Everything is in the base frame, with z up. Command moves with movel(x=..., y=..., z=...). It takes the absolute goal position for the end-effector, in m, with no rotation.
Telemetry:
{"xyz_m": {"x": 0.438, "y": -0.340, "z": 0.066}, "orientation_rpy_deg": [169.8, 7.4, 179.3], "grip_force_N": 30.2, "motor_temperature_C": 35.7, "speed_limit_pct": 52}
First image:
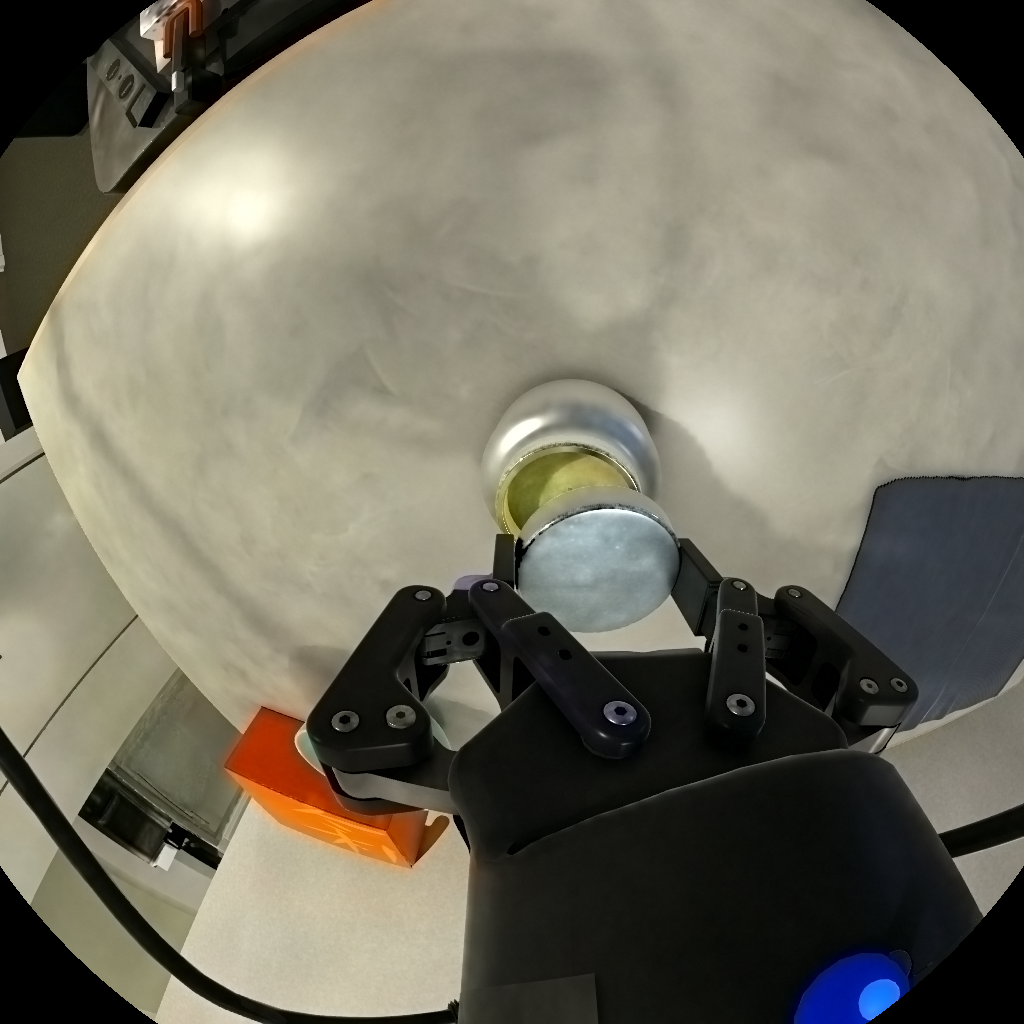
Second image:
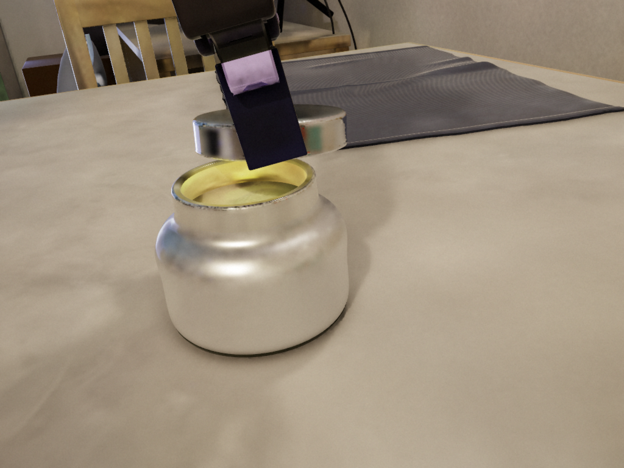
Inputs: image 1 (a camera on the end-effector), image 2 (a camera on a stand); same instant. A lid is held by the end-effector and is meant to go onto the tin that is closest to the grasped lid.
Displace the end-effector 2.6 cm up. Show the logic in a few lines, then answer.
Now at {"x": 0.438, "y": -0.340, "z": 0.066}
Move by {"x": 0.000, "y": 0.000, "z": 0.026}
x: 0.438 + 0.000 = 0.438
y: -0.340 + 0.000 = -0.340
z: 0.066 + 0.026 = 0.092
=> movel(x=0.438, y=-0.340, z=0.092)
